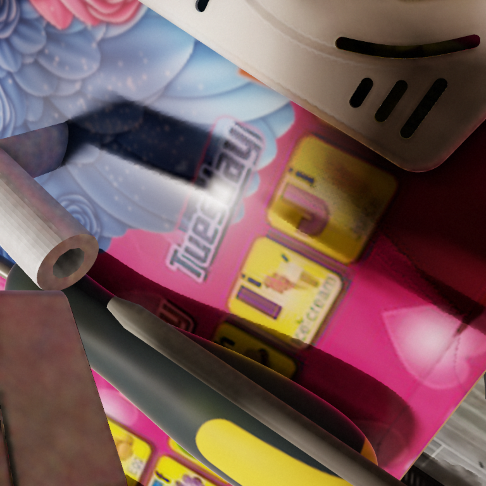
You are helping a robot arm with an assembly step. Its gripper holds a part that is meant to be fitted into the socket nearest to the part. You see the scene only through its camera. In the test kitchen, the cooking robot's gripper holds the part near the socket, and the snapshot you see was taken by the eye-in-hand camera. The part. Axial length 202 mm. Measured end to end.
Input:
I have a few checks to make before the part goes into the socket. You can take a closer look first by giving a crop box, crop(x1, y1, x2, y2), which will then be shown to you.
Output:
crop(0, 200, 180, 380)
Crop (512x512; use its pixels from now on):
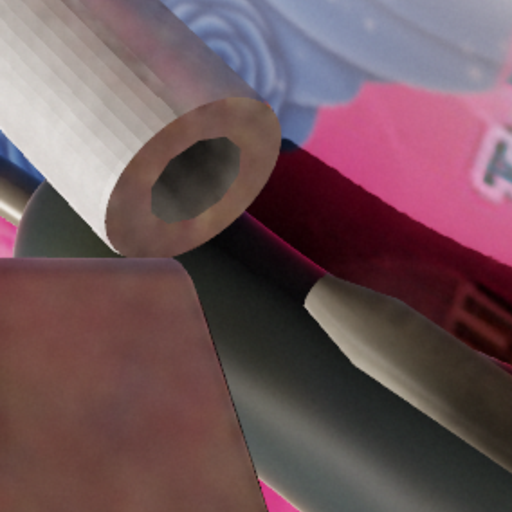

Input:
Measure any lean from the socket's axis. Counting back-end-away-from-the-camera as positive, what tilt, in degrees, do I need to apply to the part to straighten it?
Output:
-12 degrees

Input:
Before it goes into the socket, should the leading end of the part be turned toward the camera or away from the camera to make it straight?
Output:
away

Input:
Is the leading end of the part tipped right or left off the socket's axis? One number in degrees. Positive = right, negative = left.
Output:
-10

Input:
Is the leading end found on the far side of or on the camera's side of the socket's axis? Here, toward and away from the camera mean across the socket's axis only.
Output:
far side

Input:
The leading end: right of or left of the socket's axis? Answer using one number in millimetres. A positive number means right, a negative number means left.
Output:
0.6

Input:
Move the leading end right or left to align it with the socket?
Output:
left

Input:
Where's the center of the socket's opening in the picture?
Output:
[196, 180]

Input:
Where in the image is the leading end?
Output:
[316, 290]

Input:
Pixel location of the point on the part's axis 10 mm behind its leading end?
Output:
[418, 360]

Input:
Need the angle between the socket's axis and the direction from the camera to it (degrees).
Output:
56

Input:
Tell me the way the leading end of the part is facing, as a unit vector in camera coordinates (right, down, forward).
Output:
[-0.83, -0.53, 0.15]

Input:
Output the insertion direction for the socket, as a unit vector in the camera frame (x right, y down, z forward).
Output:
[-0.71, -0.58, 0.39]

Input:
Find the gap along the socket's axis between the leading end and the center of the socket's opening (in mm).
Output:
13.0

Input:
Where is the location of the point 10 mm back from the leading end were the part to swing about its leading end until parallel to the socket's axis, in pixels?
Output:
[397, 371]

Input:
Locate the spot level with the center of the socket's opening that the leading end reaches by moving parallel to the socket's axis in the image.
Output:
[219, 192]
